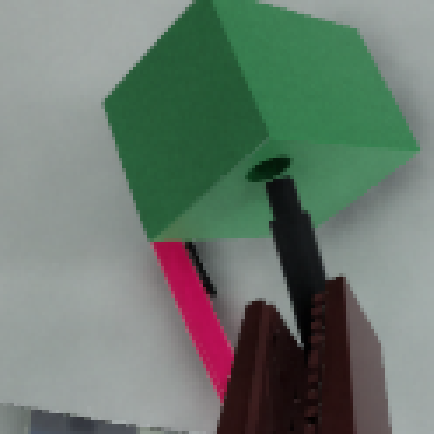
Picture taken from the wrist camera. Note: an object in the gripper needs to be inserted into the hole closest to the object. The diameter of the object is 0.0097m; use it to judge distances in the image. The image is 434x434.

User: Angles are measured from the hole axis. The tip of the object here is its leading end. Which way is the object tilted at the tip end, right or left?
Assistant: Right
